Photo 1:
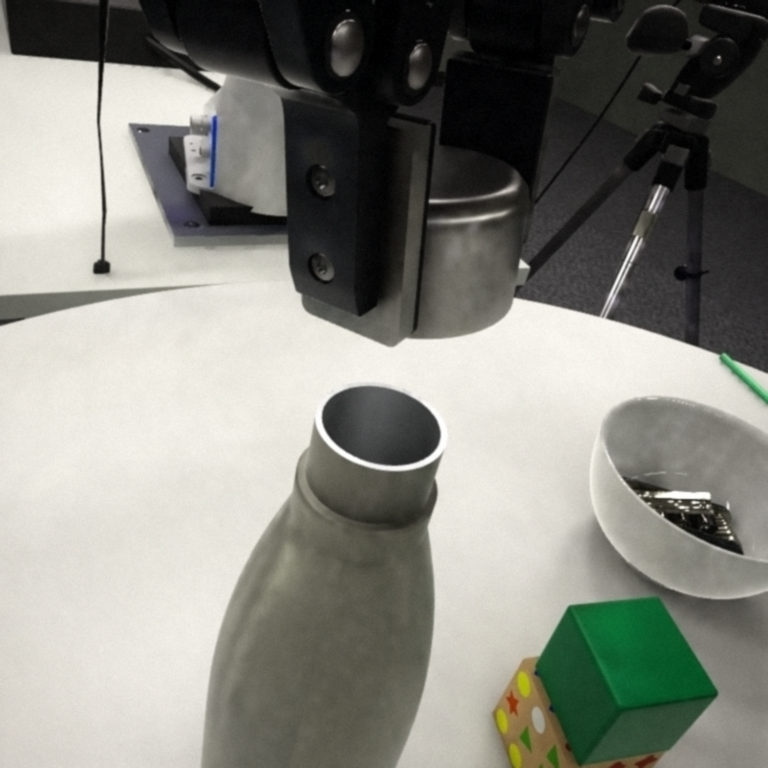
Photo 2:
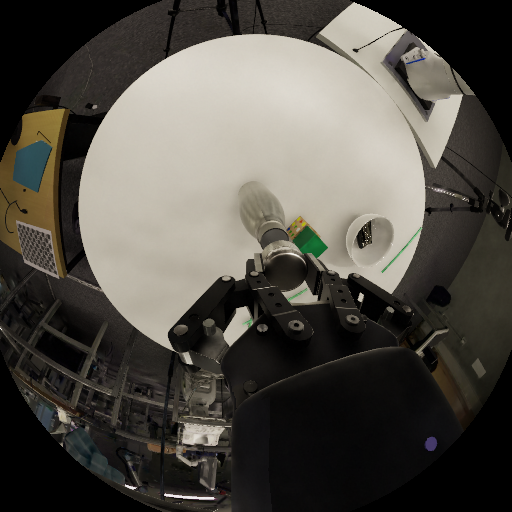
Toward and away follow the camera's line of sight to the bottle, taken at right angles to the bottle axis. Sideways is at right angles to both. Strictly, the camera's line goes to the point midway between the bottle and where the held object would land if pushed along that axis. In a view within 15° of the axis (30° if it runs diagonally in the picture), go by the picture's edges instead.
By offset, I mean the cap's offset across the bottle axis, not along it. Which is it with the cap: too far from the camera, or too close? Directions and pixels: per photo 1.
Too close to the camera, 2.5 mm.
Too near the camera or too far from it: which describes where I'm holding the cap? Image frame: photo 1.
Too near the camera.
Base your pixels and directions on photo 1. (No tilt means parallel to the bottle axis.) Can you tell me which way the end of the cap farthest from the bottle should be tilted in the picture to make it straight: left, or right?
Right
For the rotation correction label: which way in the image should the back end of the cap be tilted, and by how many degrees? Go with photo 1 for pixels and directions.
Right, 9°
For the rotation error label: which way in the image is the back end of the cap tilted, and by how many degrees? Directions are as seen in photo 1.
Left, 9°
